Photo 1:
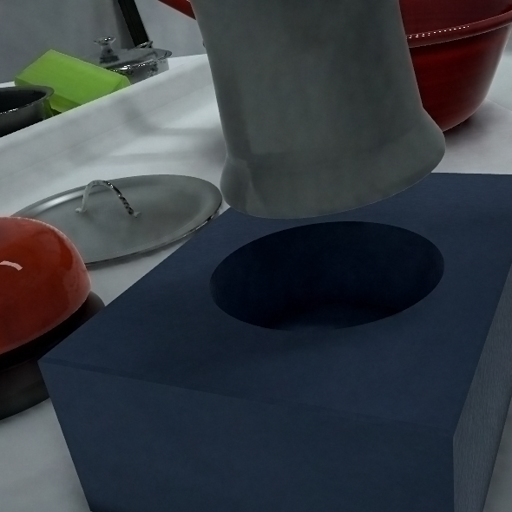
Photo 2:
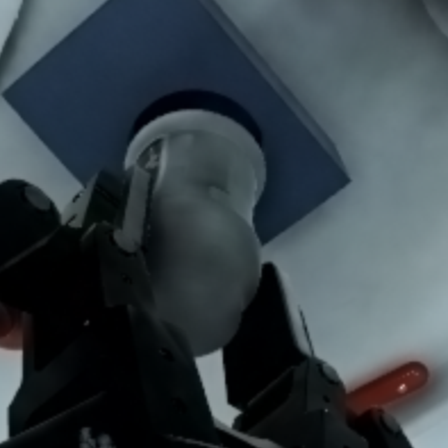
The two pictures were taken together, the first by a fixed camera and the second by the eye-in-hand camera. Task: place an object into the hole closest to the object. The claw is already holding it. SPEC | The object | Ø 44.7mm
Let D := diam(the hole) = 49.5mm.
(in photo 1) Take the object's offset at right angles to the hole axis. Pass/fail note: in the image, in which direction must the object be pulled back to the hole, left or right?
Left
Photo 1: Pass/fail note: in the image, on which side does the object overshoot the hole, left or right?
Right
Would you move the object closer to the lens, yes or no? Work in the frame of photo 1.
Yes
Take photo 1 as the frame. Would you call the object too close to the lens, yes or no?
No
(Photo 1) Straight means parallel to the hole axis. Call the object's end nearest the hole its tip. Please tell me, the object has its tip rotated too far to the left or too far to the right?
Too far to the right.
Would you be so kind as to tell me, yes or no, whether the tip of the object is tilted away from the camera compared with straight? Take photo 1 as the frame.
Yes
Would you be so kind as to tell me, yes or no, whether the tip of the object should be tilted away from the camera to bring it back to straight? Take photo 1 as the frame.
No
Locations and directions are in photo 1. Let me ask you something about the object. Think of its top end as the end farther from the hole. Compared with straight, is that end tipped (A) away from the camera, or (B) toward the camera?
B
